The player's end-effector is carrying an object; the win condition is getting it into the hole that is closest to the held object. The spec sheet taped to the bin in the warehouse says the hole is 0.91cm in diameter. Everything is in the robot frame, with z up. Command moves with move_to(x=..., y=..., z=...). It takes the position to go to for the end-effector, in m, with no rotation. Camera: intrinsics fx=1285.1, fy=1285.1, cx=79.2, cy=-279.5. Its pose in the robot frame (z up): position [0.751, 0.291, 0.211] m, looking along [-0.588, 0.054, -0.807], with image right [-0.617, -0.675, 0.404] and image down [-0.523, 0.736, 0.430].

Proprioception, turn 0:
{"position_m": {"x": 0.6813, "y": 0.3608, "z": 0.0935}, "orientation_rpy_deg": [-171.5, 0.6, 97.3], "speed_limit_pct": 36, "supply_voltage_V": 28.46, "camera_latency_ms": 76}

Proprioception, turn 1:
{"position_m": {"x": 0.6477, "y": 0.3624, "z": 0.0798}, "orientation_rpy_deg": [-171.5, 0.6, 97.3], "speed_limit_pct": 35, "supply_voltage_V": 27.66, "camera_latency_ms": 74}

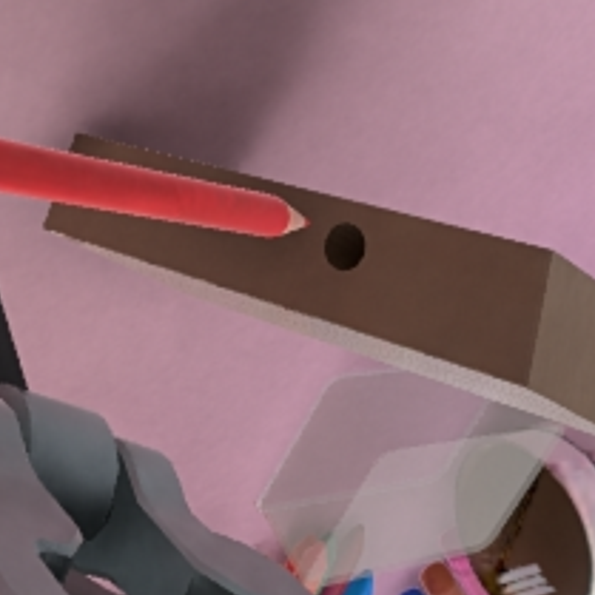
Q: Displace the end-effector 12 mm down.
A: move_to(x=0.6477, y=0.3624, z=0.0678)
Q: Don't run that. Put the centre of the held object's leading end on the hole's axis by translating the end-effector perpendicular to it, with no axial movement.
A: move_to(x=0.6477, y=0.3609, z=0.0849)
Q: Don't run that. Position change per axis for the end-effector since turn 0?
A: {"x": -0.0336, "y": 0.0016, "z": -0.0137}
